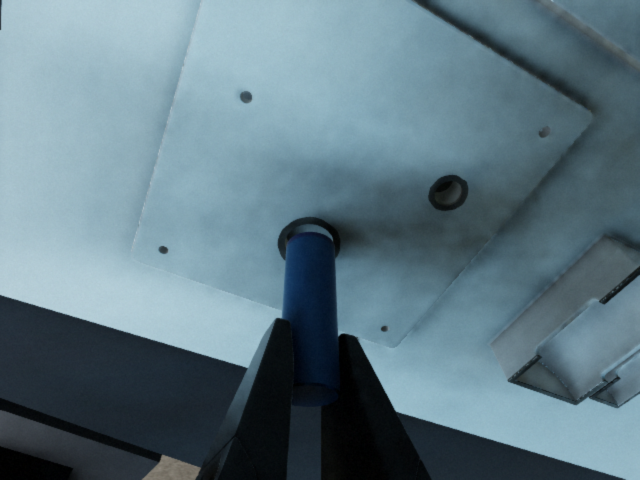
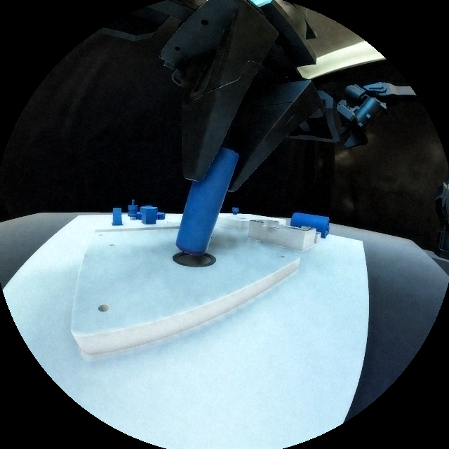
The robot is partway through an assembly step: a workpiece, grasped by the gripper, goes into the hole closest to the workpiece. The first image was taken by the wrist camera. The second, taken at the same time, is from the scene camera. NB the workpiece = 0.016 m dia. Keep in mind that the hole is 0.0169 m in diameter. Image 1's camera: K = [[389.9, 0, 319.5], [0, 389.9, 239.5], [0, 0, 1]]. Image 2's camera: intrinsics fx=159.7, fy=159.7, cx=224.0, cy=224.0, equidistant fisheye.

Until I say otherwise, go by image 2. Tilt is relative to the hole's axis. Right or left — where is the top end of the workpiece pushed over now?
It is pushed over to the right.
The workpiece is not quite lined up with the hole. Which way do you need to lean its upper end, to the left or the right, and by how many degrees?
To the left, 13°
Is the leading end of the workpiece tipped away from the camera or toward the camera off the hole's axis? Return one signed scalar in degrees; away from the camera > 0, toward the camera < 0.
9
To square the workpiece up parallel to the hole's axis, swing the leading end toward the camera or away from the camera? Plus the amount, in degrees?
Toward, 9 deg
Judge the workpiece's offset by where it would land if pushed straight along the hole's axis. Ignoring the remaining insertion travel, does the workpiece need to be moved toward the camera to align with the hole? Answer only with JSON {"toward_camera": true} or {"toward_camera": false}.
{"toward_camera": true}
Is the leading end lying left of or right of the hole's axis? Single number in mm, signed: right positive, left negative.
-2.1
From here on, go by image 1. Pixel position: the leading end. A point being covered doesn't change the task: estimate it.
x=310, y=246
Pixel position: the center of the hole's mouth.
x=309, y=245
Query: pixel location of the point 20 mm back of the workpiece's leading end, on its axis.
x=309, y=297
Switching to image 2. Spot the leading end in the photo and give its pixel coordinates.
x=190, y=247
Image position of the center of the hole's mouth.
x=194, y=258
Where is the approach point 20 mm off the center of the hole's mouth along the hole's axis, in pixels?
x=196, y=218
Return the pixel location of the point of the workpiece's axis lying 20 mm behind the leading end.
x=202, y=209
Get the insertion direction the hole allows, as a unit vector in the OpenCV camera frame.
[-0.08, 0.99, 0.14]
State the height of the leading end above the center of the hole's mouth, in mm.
5.1 mm
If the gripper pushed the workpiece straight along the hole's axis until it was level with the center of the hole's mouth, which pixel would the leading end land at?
x=190, y=256
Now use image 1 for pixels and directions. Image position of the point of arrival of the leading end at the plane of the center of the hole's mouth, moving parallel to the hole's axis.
x=310, y=238
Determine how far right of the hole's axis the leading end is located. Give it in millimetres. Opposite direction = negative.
0.5
